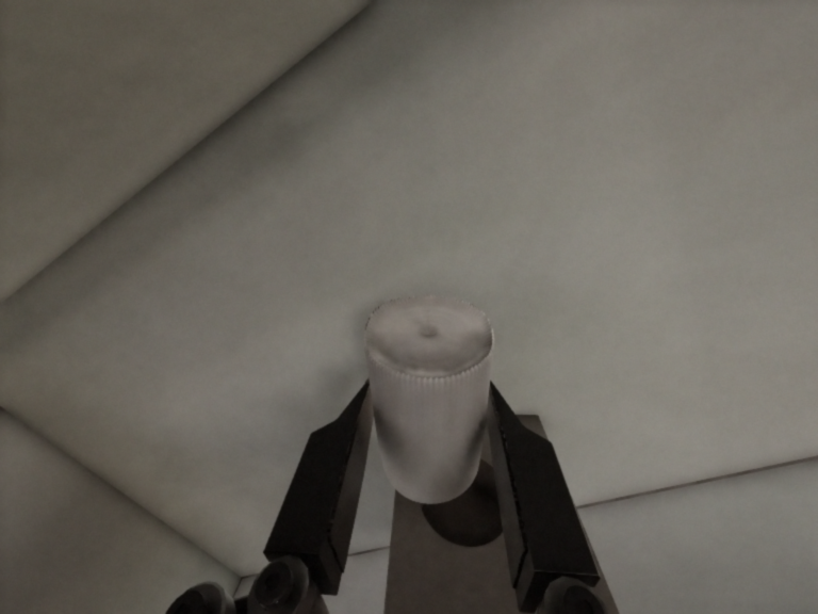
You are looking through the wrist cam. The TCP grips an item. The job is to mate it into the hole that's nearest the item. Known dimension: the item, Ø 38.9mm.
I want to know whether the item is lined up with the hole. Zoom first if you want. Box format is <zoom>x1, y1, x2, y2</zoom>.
<zoom>190, 244, 560, 614</zoom>
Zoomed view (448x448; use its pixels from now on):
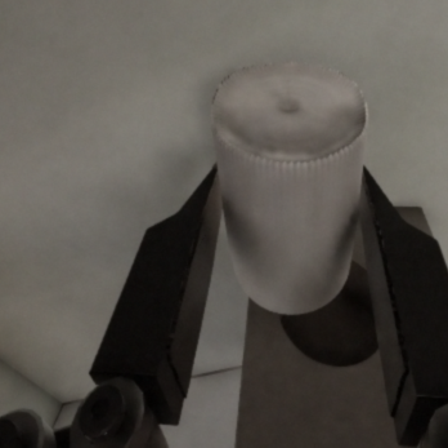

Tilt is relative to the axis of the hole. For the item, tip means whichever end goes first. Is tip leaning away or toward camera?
away

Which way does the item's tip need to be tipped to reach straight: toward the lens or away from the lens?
Toward the lens, by 7°.

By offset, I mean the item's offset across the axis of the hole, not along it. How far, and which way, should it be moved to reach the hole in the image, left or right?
15 mm right

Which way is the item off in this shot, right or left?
It's off to the left.
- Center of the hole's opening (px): (331, 302)
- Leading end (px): (290, 253)
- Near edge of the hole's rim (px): (332, 366)
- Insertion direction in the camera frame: [0.03, 0.89, 0.46]
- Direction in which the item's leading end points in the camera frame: [0.05, 0.82, 0.57]
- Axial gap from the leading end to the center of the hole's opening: 26 mm
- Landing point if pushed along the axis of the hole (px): (290, 301)
